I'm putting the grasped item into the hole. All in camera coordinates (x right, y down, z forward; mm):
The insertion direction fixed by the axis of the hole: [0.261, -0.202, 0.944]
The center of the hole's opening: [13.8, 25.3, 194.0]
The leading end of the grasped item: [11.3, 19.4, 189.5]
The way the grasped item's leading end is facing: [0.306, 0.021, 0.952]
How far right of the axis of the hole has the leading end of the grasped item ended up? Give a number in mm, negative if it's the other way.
-2
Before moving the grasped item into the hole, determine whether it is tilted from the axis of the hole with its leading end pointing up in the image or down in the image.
Down
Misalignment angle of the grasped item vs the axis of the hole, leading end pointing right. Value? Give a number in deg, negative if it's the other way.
3
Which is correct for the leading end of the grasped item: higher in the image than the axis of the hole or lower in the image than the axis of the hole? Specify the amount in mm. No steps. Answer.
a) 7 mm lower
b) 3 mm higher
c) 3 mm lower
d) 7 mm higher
d
